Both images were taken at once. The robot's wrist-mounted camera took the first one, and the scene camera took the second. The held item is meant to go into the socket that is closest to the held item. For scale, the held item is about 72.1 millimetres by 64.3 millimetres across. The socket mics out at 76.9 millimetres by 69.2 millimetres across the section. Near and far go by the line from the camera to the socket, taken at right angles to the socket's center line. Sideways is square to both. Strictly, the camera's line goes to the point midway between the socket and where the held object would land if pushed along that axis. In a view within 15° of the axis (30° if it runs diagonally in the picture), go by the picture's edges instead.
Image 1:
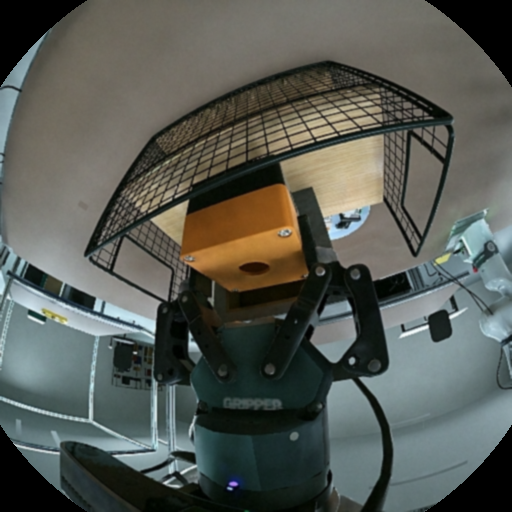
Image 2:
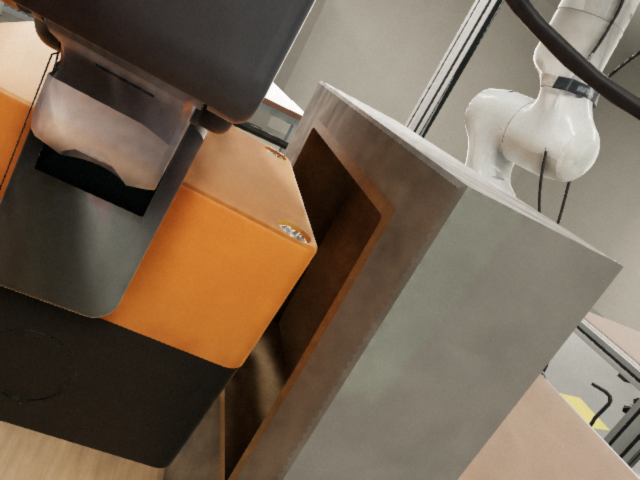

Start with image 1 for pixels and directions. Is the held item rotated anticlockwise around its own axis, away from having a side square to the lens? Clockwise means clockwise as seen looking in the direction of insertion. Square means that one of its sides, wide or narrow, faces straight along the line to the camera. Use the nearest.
no
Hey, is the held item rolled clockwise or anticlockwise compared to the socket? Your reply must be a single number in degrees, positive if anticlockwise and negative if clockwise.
-0.9
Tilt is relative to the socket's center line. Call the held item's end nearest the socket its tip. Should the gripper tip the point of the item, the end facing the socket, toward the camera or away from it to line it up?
Toward the camera
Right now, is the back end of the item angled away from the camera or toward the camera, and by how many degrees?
Toward the camera, 4.9 degrees
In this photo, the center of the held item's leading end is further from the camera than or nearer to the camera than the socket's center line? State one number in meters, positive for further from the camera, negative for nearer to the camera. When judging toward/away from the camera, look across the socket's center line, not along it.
0.0074
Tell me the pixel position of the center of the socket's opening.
(266, 266)
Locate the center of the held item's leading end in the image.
(267, 252)
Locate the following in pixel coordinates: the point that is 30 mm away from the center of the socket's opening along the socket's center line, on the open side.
(253, 249)
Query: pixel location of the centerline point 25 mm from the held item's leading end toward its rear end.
(257, 239)
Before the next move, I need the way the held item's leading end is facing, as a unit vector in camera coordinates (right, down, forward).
[0.36, 0.43, 0.83]
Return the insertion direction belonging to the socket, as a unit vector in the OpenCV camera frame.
[0.39, 0.49, 0.78]
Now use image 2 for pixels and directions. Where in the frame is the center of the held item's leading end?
(242, 291)
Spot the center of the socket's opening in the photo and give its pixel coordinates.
(277, 274)
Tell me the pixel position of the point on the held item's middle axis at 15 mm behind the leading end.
(192, 268)
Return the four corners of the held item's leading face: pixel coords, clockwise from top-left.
(291, 159), (323, 253), (174, 472), (197, 311)
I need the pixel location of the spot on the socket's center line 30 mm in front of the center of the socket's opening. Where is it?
(167, 232)
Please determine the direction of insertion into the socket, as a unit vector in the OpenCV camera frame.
[0.87, 0.36, 0.33]
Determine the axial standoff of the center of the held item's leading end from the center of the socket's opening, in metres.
0.0053
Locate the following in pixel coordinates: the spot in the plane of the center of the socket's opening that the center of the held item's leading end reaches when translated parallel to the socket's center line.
(259, 297)
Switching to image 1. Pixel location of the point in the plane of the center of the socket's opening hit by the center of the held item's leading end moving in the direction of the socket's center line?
(269, 255)
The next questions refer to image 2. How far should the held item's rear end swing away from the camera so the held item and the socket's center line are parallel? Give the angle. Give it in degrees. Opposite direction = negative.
0.7
